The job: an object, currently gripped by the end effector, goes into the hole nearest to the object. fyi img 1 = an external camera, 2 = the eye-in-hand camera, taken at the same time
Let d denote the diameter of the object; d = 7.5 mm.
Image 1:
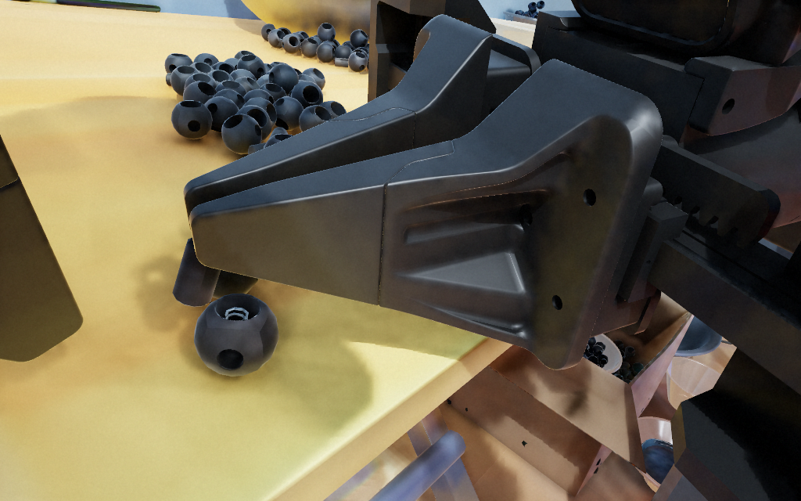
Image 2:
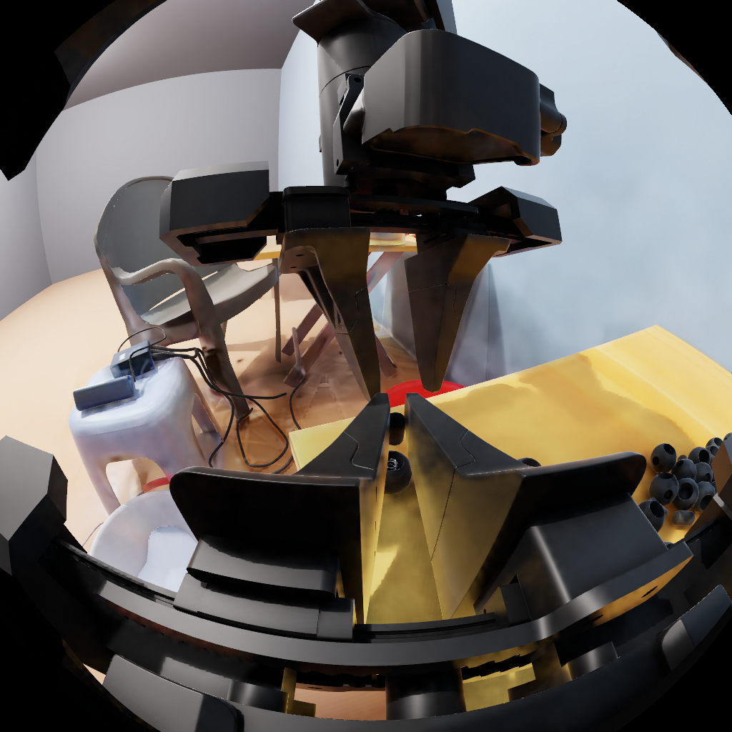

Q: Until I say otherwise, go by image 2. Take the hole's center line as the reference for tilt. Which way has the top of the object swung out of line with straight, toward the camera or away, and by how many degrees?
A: Toward the camera, 14°
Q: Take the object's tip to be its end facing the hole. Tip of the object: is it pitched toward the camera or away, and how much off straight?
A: Away, 14°
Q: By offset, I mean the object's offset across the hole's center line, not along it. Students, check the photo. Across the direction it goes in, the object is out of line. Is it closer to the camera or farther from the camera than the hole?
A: Farther
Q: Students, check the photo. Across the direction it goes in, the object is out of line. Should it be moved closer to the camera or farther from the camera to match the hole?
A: Closer
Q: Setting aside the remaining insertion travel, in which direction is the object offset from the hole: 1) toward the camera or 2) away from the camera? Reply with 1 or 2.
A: 2
